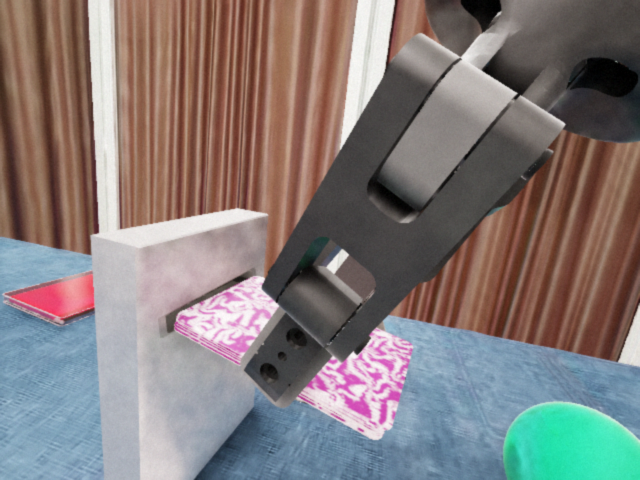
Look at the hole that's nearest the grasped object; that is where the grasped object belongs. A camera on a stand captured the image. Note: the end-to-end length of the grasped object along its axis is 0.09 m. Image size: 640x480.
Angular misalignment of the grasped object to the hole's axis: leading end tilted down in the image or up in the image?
Up
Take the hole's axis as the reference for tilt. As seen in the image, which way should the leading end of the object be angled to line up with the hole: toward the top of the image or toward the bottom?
bottom
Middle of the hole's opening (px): [217, 295]
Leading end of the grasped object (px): [219, 296]
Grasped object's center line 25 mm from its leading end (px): [263, 317]
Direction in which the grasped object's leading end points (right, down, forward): [-0.88, -0.33, 0.33]
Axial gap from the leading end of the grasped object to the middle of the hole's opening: 1.6 mm
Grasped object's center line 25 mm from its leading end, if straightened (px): [266, 309]
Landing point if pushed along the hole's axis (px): [217, 295]
